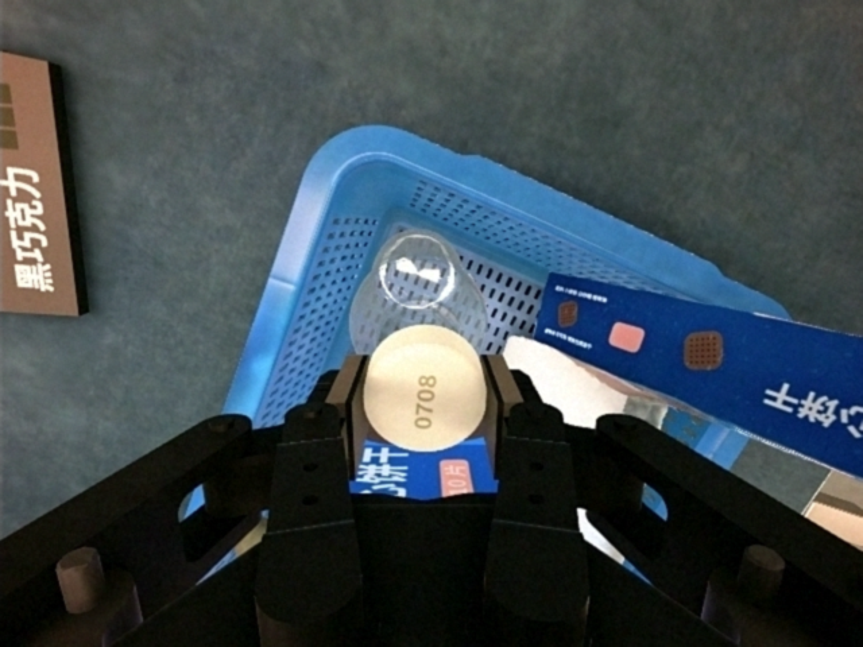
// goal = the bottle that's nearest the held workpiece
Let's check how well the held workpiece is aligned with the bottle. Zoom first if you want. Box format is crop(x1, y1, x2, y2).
crop(320, 260, 540, 480)
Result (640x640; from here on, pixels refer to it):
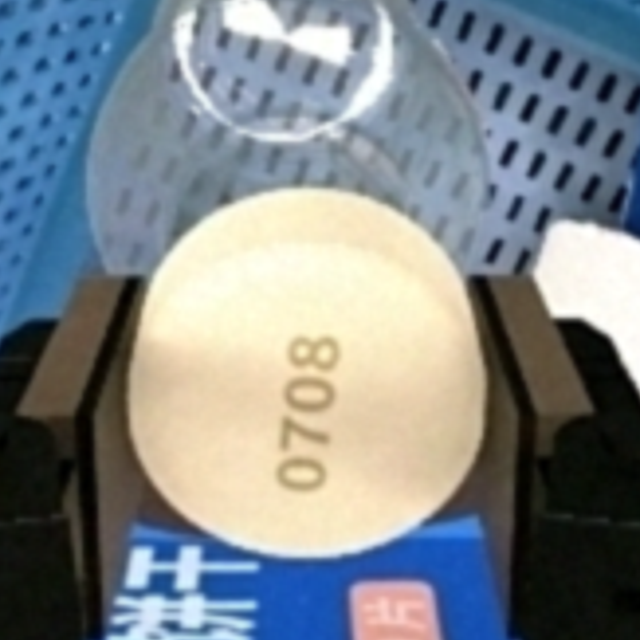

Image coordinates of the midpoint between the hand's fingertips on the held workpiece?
[306, 380]

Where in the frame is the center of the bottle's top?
[290, 265]

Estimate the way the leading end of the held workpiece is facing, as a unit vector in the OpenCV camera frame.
[-0.01, -0.39, 0.92]

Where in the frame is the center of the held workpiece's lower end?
[307, 334]

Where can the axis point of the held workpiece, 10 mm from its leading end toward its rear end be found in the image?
[307, 381]

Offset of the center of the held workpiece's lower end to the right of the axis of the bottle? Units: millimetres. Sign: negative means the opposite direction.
+2

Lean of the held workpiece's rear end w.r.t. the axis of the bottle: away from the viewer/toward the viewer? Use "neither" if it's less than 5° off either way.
Away

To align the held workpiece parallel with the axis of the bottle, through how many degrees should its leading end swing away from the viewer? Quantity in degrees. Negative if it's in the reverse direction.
+7.0

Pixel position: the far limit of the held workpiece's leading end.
[309, 473]

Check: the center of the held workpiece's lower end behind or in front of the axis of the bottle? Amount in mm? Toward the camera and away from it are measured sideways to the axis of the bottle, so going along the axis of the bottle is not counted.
0 mm

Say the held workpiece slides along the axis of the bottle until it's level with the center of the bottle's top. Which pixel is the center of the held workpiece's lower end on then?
[305, 268]

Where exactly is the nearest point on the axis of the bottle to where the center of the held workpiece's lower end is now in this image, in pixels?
[290, 330]

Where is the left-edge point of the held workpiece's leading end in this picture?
[142, 336]
